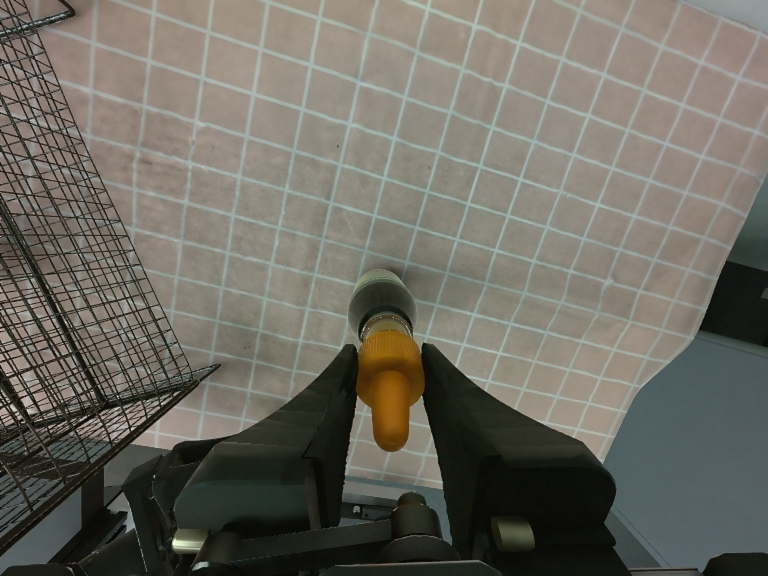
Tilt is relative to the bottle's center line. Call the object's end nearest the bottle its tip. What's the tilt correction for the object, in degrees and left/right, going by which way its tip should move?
4° left

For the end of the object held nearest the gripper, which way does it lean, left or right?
left

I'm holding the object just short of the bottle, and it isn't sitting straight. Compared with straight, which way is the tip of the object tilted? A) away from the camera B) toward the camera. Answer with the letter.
B
